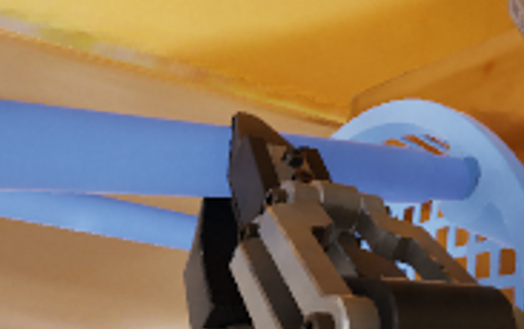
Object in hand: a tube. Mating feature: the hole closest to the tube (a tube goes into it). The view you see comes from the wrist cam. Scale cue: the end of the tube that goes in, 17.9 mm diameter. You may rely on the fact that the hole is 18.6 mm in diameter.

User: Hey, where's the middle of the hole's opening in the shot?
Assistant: x=465, y=178

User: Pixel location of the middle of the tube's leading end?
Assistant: x=455, y=178

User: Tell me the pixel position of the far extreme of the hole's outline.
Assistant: x=453, y=174

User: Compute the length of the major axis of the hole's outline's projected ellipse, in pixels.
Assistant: 46 px

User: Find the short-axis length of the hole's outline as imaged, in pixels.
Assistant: 26 px

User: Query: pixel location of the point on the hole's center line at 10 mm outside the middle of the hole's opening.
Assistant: x=446, y=171

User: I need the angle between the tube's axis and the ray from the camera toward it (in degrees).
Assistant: 44 deg

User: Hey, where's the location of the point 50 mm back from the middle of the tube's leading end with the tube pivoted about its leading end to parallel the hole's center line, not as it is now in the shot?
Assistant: x=347, y=145

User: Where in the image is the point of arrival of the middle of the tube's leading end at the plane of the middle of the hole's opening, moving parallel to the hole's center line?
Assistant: x=461, y=180

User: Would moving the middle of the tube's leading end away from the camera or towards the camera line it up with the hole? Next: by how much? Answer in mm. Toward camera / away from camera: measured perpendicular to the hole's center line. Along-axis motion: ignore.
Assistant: towards, 2.2 mm

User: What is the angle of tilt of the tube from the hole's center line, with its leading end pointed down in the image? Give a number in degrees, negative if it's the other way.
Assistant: -9

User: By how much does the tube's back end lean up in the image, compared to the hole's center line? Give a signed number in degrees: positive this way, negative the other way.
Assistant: -9

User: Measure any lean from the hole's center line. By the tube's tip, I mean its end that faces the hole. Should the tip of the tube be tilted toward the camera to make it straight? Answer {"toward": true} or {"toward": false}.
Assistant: {"toward": true}

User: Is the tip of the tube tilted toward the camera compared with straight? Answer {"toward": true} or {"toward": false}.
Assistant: {"toward": false}

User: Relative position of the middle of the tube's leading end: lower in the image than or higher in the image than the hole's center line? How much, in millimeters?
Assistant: lower, 1.5 mm
